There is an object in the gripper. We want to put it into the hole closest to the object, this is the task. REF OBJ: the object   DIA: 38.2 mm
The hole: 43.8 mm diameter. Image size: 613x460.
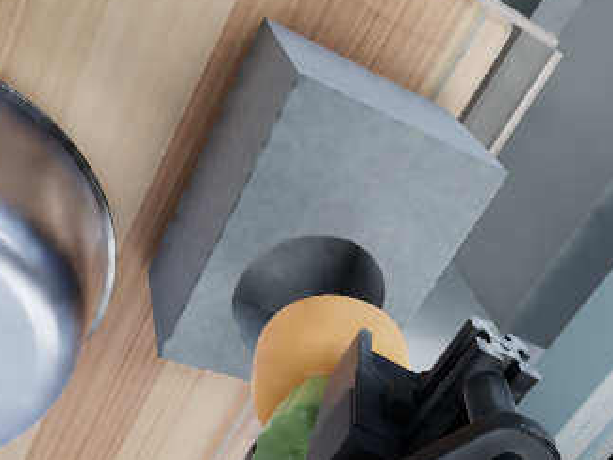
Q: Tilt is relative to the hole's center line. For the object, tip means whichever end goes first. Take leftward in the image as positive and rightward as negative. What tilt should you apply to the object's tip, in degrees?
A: 11°
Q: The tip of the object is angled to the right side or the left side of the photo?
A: It is angled to the right side.
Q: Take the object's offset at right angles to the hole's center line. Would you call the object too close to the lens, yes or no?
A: Yes
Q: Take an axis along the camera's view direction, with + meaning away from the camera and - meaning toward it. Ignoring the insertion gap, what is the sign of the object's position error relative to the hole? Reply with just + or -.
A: -
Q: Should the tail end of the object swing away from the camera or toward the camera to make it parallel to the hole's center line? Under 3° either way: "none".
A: Away
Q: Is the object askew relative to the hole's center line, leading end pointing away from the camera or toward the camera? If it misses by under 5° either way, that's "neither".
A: Away
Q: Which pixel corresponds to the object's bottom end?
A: [331, 358]
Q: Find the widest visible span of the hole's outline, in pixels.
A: 157
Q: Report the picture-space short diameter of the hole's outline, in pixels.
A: 126
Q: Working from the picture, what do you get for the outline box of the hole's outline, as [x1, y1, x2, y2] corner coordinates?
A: [231, 235, 385, 365]
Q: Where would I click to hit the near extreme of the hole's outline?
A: [284, 239]
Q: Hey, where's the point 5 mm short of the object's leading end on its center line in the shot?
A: [331, 369]
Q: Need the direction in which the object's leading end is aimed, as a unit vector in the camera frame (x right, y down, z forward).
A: [0.01, -0.52, 0.85]
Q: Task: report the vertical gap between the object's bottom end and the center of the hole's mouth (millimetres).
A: 27.9
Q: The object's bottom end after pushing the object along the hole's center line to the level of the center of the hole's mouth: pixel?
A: [306, 296]
